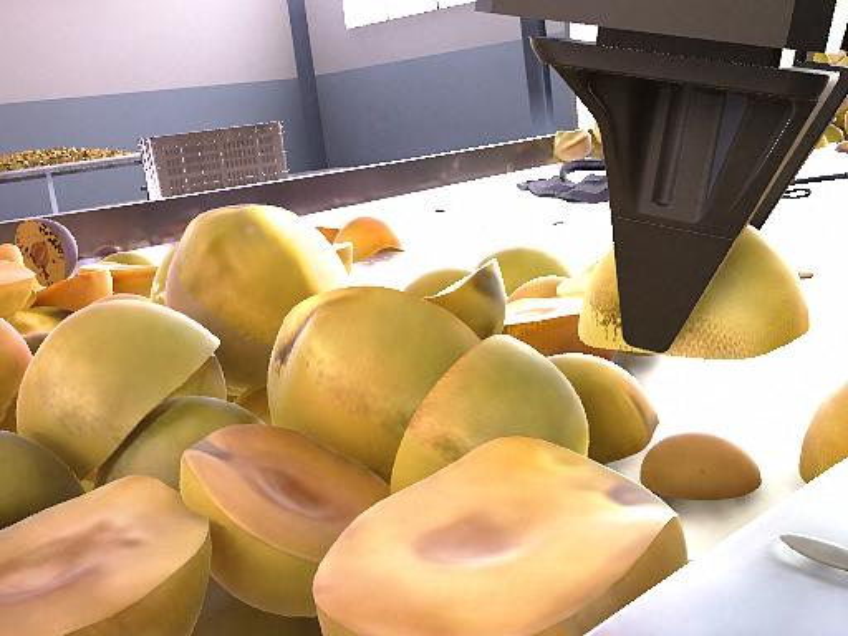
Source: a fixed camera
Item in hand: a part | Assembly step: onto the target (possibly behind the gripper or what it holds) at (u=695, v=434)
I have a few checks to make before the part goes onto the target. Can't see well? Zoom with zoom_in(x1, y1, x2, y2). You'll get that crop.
zoom_in(448, 190, 848, 590)
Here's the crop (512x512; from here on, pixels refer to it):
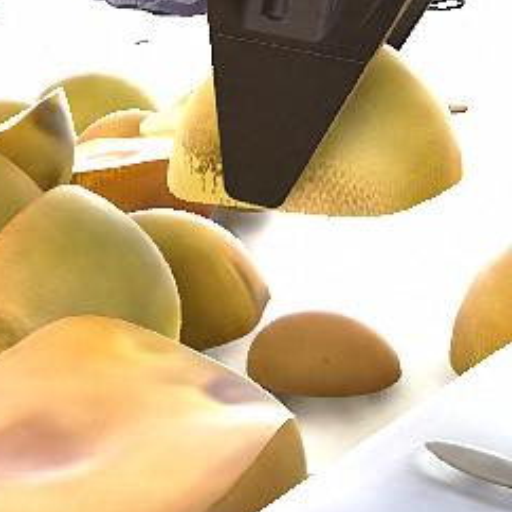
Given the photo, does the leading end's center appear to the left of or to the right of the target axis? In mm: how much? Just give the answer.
Right, 0.4 mm
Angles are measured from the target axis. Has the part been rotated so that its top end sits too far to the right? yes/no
yes
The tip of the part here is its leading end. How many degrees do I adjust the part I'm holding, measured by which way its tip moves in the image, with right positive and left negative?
5.1°
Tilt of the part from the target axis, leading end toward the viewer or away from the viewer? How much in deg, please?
Away, 0.9°
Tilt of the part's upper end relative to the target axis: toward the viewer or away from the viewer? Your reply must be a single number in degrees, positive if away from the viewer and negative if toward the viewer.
-0.9
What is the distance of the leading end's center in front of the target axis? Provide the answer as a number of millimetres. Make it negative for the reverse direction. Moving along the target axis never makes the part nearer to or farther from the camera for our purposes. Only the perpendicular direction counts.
8.3
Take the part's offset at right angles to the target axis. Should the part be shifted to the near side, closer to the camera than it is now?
No
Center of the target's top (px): x=317, y=312
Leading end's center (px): x=309, y=180
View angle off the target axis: 70.8°
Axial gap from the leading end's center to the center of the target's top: 32.0 mm
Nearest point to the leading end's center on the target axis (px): x=306, y=171
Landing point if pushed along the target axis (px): x=319, y=325
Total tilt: 5.1°
